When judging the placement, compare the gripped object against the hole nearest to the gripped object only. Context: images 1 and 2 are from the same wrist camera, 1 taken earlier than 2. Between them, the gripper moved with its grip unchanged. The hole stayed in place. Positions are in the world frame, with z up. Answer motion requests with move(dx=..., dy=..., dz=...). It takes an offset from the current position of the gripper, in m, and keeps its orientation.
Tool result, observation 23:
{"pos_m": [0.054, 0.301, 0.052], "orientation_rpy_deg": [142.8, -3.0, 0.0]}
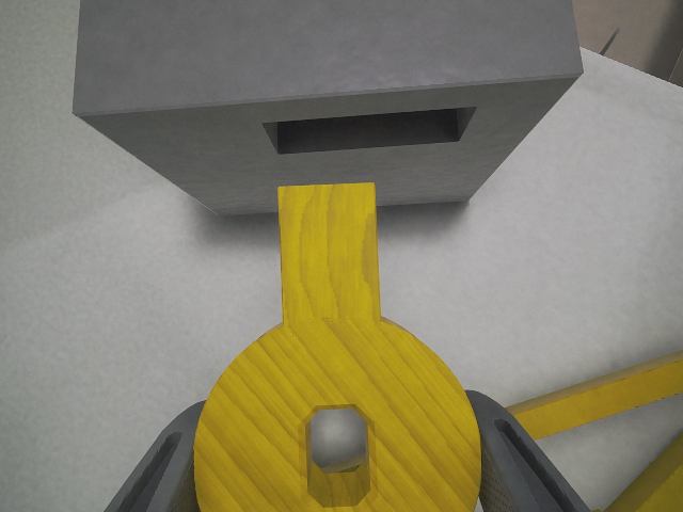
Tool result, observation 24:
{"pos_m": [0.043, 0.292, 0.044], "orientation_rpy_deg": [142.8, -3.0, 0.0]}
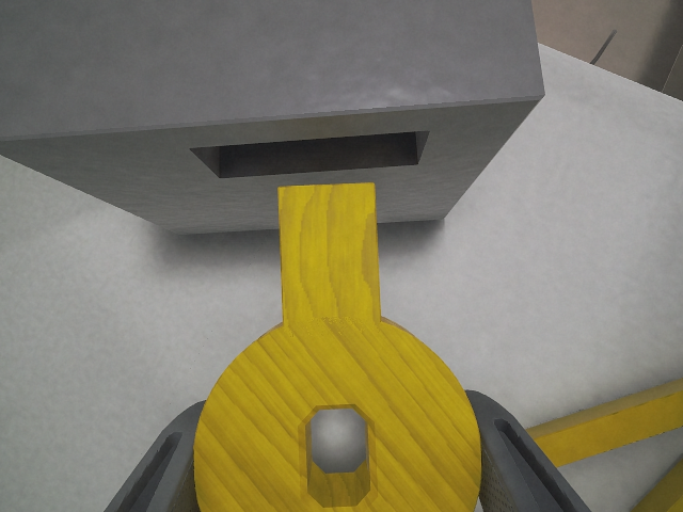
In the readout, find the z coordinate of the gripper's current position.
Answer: 0.044
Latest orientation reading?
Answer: [142.8, -3.0, 0.0]
